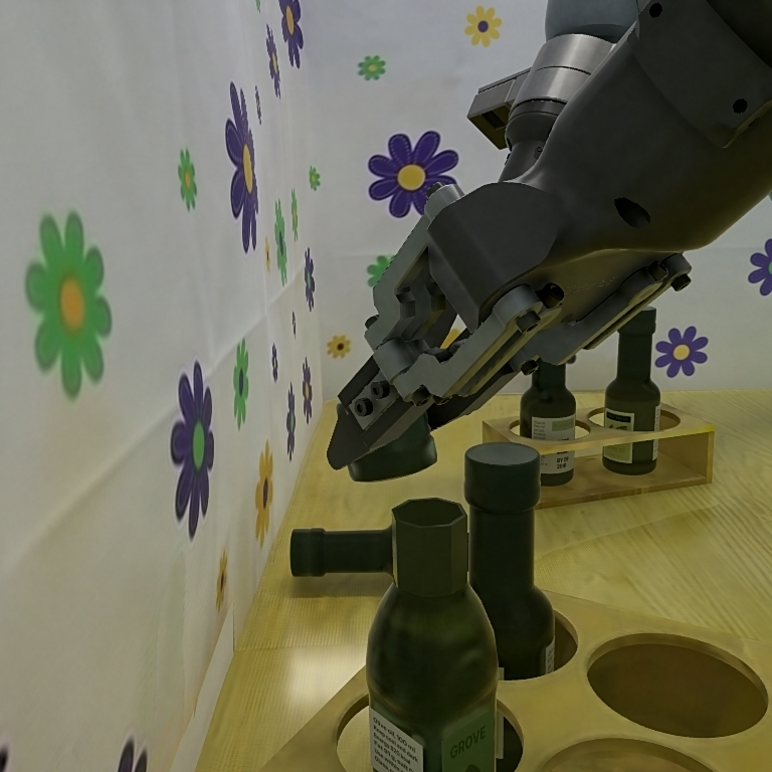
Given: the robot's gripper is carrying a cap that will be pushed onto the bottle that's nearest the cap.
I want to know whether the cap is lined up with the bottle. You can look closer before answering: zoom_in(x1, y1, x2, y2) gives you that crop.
zoom_in(330, 360, 540, 570)
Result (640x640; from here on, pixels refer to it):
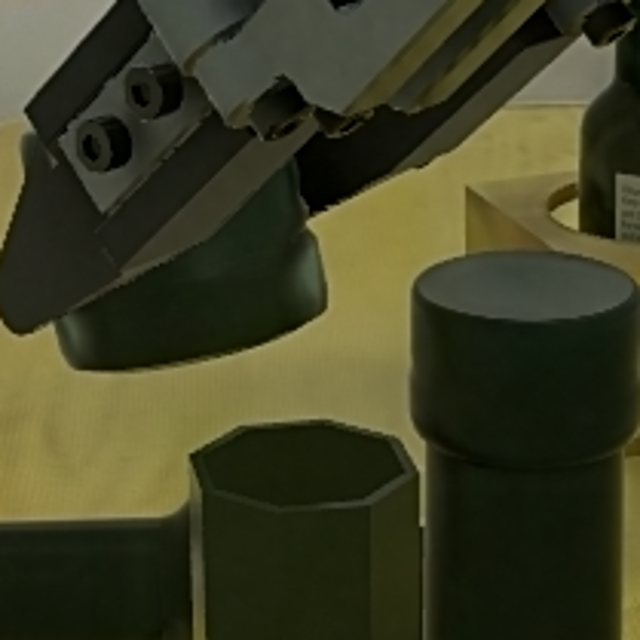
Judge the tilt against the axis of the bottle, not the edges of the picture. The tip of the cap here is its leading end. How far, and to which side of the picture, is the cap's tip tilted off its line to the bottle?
11° to the right
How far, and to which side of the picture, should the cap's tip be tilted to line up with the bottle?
11° to the left
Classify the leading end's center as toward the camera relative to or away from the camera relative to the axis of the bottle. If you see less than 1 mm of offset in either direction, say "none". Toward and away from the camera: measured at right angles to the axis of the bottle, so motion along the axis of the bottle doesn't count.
away
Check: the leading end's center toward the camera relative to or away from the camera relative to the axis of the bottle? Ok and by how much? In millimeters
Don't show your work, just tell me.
away, 10 mm
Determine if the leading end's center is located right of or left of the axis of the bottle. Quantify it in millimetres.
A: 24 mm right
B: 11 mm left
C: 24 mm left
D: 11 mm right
B
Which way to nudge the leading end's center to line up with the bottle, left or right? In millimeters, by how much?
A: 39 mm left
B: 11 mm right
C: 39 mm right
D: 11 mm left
B
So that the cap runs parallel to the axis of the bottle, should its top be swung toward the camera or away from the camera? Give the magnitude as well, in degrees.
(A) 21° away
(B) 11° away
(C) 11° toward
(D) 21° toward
C
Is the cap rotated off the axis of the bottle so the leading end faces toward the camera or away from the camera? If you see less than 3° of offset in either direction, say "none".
toward
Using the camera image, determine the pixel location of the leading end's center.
(199, 342)
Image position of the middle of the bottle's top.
(302, 463)
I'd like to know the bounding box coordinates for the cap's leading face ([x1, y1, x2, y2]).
[69, 306, 330, 380]
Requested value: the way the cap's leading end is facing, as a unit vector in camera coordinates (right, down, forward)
[0.22, 0.97, 0.06]
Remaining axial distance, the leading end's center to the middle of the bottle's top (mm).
11 mm
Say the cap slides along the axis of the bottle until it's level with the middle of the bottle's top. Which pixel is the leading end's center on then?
(201, 429)
